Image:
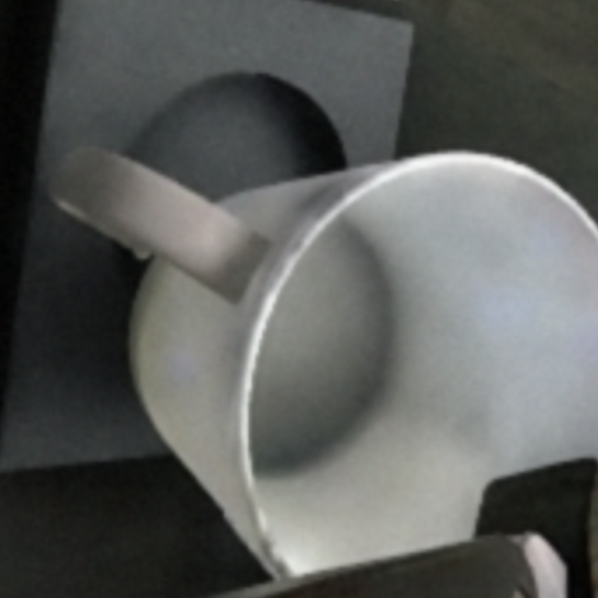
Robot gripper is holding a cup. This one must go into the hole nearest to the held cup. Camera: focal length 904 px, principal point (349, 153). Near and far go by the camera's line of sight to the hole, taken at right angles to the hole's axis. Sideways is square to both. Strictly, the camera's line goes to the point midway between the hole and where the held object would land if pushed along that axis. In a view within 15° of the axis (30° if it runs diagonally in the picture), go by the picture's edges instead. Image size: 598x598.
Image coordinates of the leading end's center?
(263, 328)
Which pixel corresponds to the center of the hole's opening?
(238, 204)
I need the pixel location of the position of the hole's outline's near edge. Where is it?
(127, 142)
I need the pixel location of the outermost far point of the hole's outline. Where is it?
(333, 257)
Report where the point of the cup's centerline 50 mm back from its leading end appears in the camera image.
(365, 361)
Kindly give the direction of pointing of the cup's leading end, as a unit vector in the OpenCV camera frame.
[-0.46, 0.05, 0.89]
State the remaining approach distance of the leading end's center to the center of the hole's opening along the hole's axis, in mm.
22.5 mm
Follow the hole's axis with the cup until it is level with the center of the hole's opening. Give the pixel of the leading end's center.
(222, 302)
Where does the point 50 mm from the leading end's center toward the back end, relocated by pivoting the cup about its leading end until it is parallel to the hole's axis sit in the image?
(388, 406)
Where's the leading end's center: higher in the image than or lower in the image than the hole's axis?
lower
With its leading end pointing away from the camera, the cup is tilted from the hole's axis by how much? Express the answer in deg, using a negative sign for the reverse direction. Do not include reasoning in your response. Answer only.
11
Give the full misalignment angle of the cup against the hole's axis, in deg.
12 deg
